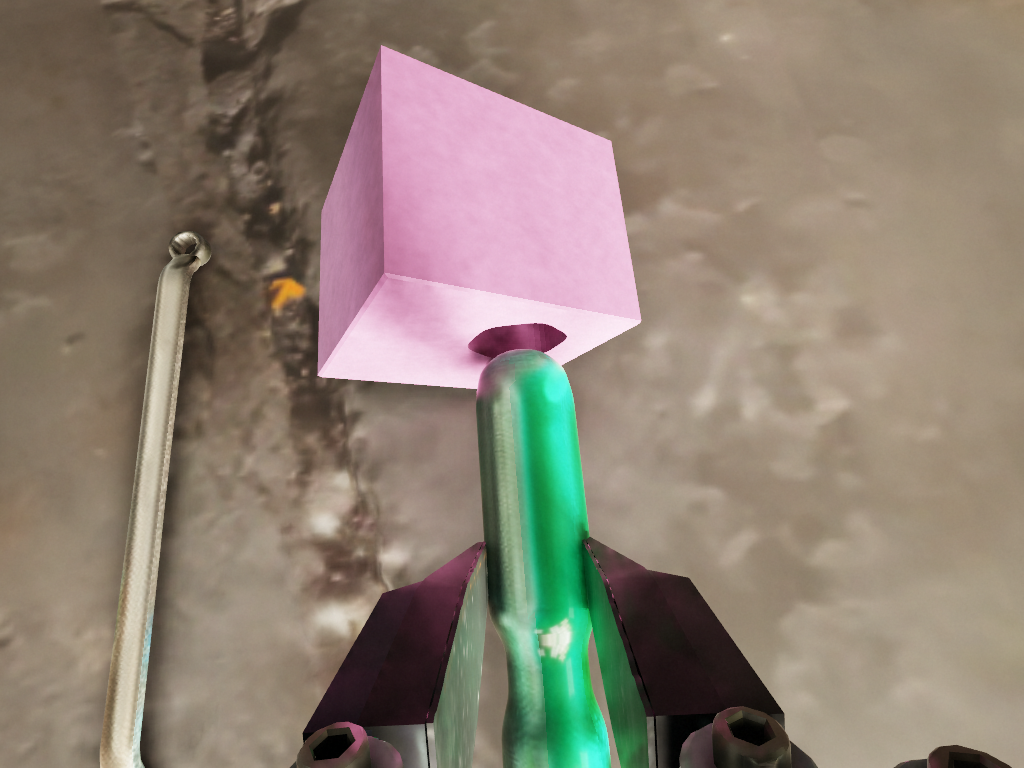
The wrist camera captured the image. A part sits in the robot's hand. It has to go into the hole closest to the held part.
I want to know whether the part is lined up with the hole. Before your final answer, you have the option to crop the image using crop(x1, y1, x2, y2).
crop(300, 220, 800, 720)
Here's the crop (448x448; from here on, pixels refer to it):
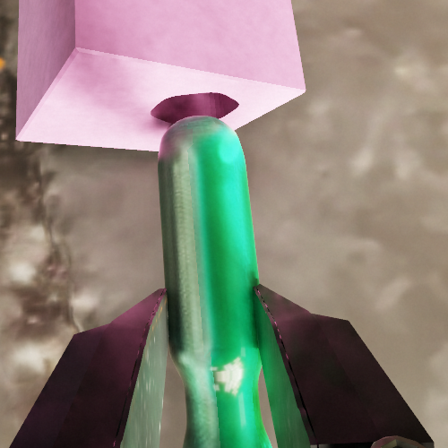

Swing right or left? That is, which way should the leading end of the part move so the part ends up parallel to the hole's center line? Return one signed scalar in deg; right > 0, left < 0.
0

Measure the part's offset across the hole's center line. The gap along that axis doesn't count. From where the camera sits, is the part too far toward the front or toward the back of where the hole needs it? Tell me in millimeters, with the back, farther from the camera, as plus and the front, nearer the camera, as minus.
+2.1 mm

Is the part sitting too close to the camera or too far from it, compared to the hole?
Too far
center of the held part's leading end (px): (196, 118)
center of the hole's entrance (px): (194, 109)
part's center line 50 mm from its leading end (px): (215, 331)
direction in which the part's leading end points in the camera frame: [-0.08, -0.96, 0.27]
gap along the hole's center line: 0.17 cm
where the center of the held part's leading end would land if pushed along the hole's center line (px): (195, 112)
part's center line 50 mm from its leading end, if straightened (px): (216, 331)
